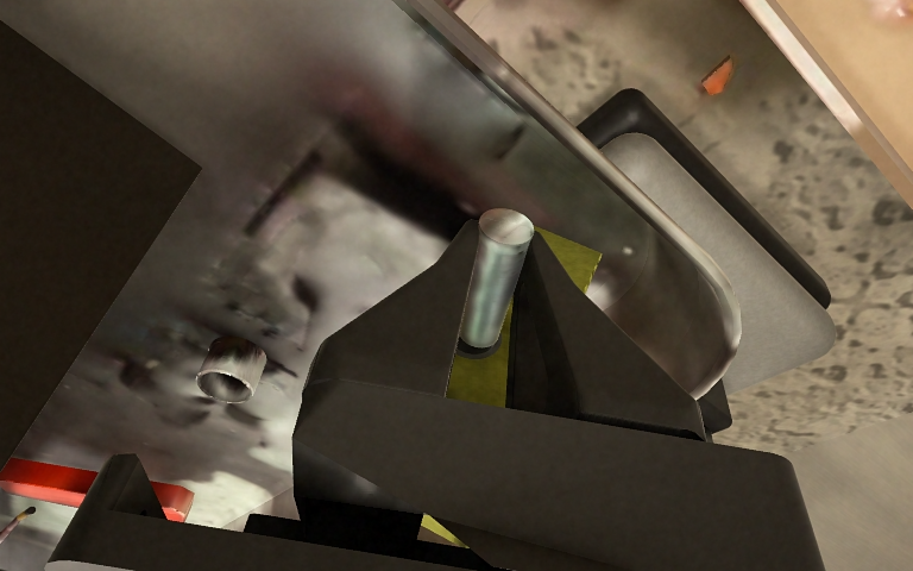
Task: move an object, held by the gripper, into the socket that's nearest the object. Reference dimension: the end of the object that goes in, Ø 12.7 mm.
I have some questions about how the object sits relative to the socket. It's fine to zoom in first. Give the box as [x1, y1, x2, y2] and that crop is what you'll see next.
[400, 220, 570, 390]
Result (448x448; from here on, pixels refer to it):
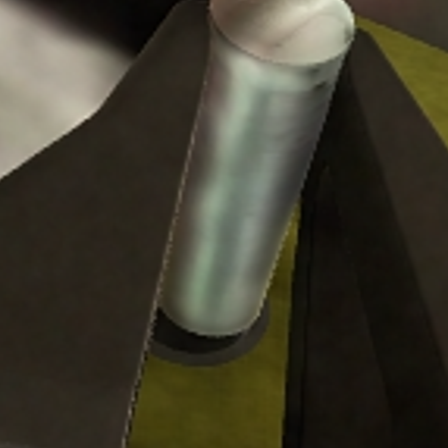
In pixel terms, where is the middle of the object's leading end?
[207, 297]
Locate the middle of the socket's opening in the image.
[190, 301]
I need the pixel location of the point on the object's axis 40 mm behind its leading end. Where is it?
[281, 19]
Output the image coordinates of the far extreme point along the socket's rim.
[202, 254]
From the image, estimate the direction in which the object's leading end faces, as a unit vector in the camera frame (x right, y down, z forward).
[-0.15, 0.70, 0.70]
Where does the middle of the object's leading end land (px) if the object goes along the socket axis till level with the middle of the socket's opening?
[204, 308]
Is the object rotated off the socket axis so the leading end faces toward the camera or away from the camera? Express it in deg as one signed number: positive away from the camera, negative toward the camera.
-1
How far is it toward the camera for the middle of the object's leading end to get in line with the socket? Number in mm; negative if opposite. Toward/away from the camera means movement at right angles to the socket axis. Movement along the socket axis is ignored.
-1
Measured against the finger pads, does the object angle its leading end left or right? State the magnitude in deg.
Left, 1°
